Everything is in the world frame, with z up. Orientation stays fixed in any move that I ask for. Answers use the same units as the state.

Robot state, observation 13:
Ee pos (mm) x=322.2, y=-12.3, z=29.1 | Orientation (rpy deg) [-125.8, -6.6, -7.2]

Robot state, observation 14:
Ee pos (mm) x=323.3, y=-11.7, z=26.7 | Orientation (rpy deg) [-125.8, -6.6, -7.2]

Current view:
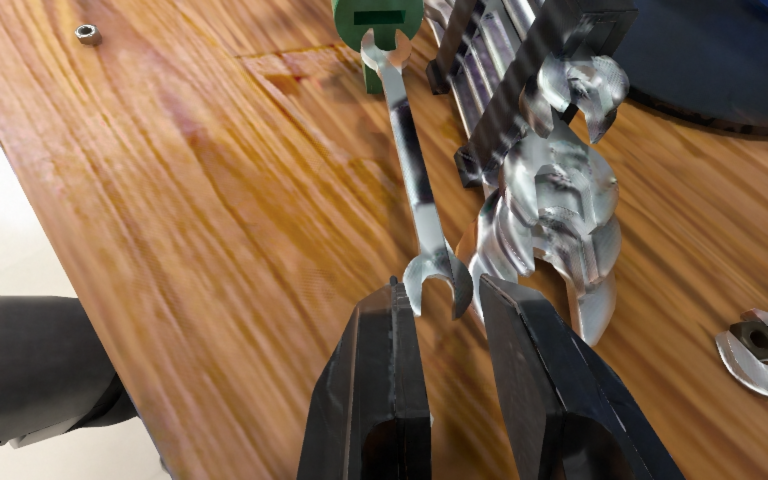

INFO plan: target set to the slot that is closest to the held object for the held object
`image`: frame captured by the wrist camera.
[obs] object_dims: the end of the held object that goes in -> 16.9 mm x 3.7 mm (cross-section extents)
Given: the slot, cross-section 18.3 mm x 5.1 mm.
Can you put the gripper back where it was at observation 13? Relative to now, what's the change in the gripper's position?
x=-1.1, y=-0.6, z=2.4

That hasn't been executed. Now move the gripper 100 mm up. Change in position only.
x=0.0, y=0.0, z=100.0
